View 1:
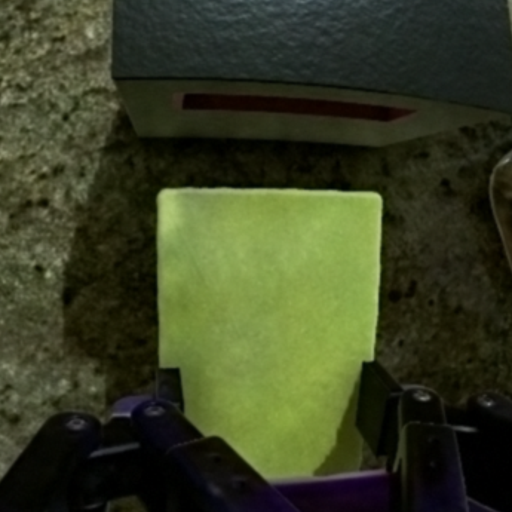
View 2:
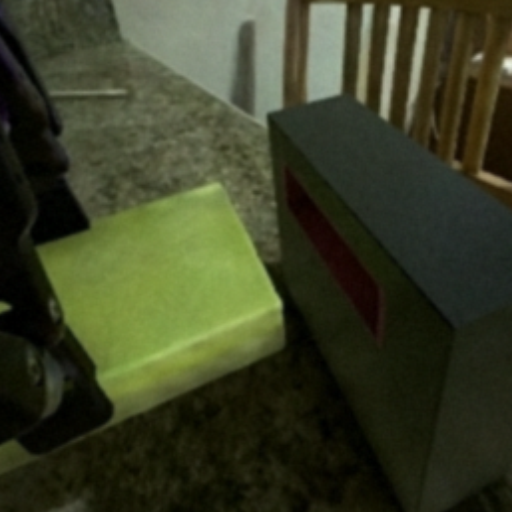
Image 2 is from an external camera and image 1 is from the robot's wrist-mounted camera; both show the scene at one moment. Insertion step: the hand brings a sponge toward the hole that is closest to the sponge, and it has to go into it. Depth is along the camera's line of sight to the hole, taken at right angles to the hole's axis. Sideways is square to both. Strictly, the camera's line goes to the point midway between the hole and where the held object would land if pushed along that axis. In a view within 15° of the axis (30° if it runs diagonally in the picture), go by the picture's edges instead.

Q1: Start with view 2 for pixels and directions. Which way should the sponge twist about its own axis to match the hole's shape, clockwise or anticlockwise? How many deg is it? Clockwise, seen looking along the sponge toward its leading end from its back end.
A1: 0 degrees
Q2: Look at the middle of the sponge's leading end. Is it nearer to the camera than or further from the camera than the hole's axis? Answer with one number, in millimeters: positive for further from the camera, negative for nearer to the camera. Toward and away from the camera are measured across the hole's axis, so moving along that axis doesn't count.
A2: 8.6
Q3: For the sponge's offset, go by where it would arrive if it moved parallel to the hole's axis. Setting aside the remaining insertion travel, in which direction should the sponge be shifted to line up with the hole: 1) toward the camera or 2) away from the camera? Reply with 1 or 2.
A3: 1
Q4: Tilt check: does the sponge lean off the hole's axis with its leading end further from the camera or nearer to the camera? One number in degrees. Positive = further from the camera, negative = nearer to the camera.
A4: 0
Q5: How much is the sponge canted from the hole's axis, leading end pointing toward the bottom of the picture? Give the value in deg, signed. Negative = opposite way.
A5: -1
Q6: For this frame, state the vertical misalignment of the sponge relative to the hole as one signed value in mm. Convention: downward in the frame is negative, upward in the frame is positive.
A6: +4.0 mm
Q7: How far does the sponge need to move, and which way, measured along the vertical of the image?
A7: 4.0 mm toward the bottom
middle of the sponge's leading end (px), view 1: [268, 188]
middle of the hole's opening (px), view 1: [299, 106]
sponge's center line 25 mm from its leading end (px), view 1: [267, 269]
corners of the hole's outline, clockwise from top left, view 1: [183, 93], [420, 110], [388, 121], [181, 109]
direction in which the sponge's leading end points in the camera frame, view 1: [-0.01, -0.98, -0.18]
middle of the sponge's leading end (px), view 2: [250, 251]
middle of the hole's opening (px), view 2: [323, 238]
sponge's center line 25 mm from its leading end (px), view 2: [183, 275]
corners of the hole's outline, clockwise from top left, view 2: [284, 163], [379, 287], [376, 339], [287, 206]
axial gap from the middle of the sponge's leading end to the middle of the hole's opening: 25.7 mm
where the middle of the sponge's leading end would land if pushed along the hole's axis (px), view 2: [313, 229]
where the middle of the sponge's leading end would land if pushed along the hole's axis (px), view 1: [268, 107]
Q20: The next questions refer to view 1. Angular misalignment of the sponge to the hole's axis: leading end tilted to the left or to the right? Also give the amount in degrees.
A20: left, 1 degree
